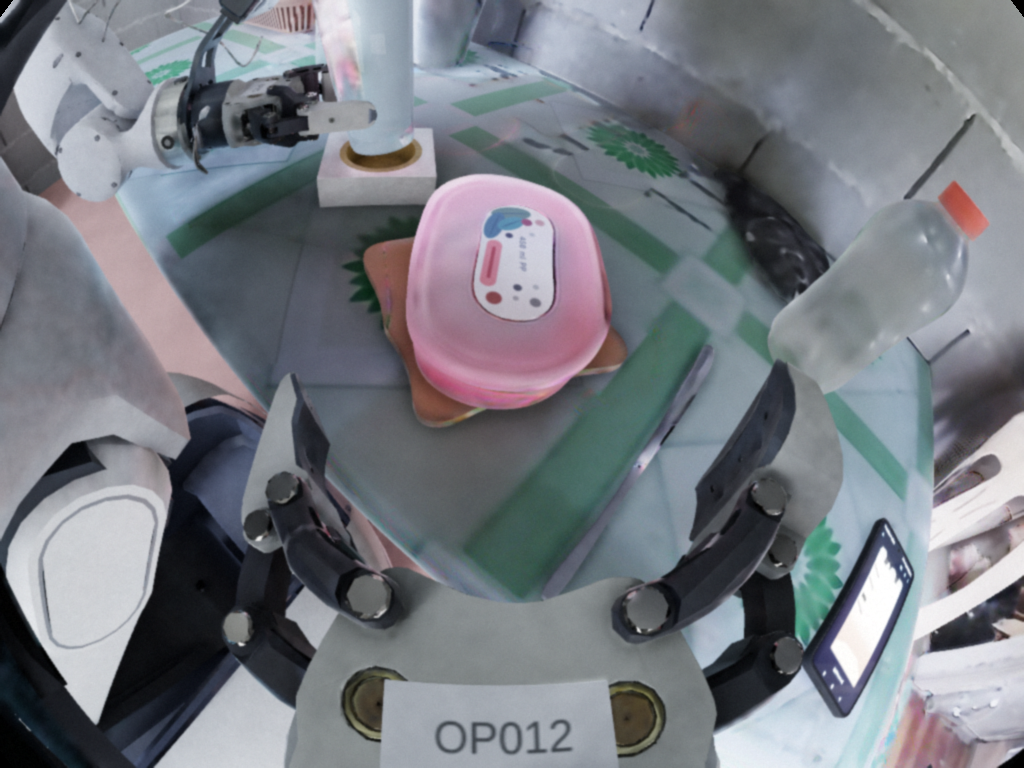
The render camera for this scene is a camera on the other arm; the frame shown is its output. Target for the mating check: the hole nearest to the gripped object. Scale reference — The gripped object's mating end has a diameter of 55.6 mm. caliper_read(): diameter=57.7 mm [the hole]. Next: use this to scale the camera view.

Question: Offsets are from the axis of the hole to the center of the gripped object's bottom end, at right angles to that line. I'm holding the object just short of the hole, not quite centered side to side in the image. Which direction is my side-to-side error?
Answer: Rightward.
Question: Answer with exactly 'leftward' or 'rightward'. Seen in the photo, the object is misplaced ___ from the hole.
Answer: rightward
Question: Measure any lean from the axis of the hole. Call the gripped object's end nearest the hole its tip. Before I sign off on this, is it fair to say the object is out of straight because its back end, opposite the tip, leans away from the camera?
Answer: Yes
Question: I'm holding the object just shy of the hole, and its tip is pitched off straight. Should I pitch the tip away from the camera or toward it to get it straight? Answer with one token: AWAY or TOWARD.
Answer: AWAY
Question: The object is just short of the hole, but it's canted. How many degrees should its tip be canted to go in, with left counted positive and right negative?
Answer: +10°
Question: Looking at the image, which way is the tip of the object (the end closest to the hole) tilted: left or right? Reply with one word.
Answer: right
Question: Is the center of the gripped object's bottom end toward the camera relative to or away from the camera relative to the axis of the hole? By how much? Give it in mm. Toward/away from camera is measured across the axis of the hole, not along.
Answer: 2 mm away
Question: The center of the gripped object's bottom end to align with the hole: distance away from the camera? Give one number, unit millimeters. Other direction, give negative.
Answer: -2
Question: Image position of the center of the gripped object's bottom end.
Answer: [383, 141]
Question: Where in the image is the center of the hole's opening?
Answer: [380, 150]
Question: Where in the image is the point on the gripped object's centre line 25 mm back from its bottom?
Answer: [378, 115]
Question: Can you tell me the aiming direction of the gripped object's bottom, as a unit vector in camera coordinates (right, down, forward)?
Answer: [-0.03, 0.52, 0.85]
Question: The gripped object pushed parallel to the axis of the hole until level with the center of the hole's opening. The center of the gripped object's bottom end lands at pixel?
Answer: [382, 148]
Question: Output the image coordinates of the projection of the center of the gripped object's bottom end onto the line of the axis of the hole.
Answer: [381, 143]
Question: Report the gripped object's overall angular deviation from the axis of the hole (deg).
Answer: 10
